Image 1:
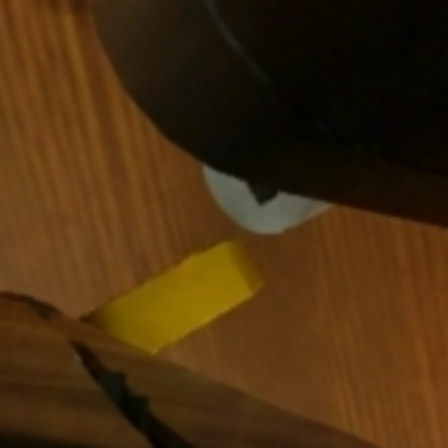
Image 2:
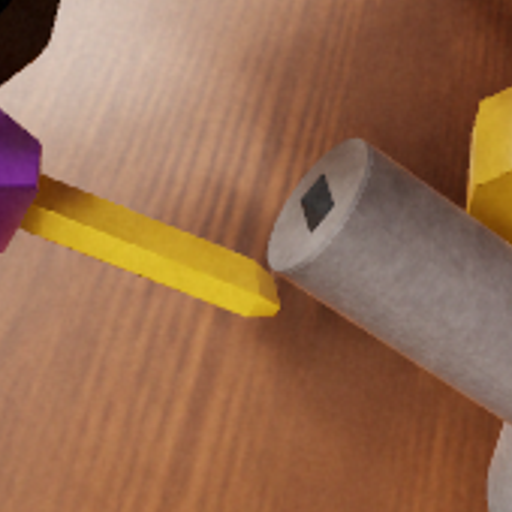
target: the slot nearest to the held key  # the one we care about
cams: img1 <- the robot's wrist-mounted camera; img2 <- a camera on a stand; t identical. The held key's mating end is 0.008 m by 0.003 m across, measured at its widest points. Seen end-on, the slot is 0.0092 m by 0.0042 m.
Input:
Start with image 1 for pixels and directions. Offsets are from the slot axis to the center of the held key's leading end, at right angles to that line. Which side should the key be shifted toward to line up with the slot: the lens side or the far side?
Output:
the lens side
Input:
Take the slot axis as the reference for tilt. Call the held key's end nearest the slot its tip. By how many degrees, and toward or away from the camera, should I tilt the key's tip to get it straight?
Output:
11 degrees, away from the camera.
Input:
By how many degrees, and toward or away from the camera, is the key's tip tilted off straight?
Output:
11 degrees, toward the camera.
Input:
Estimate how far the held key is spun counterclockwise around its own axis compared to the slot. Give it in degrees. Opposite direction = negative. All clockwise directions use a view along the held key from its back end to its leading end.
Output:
+1
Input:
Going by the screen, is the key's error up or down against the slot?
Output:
The error is down on the screen.
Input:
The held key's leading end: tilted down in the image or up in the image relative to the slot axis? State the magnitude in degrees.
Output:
up, 1 degree
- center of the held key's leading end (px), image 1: (249, 261)
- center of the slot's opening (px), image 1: (251, 169)
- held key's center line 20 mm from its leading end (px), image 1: (125, 330)
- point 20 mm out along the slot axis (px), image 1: (135, 223)
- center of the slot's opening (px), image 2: (316, 202)
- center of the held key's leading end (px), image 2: (275, 297)
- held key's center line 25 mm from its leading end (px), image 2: (48, 207)
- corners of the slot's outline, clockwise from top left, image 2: (323, 172), (334, 206), (310, 235), (300, 199)
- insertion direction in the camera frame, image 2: [0.72, 0.58, 0.38]
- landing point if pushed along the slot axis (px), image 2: (278, 300)
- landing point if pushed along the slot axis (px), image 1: (251, 259)
